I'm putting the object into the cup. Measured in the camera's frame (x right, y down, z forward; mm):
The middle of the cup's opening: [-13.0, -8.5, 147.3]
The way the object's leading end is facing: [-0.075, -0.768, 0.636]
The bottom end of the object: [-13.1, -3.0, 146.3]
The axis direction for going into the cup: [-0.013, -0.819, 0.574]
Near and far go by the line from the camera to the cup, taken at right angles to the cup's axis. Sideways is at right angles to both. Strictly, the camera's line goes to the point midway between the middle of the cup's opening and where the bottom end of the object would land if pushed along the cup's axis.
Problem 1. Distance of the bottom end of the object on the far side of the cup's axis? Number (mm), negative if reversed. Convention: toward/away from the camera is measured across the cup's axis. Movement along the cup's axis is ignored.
2

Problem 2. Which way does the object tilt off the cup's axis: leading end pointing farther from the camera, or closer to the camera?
Farther

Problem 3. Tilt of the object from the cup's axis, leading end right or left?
Left
